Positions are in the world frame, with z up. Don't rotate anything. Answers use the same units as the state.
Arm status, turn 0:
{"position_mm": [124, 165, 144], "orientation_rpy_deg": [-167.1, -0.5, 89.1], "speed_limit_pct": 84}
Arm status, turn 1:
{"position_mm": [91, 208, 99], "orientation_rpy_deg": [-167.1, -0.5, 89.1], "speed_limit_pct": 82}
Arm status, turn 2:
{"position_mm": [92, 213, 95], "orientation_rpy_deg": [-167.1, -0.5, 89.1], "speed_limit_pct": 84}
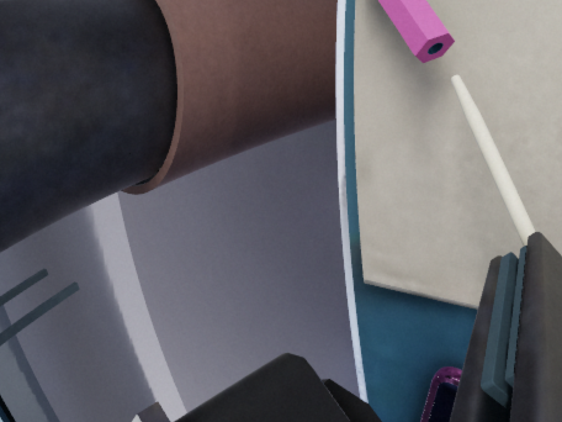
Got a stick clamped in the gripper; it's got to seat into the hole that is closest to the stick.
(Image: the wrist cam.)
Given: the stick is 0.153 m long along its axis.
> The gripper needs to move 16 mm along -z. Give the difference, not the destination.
[0, 0, -16]
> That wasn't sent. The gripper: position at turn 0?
[124, 165, 144]
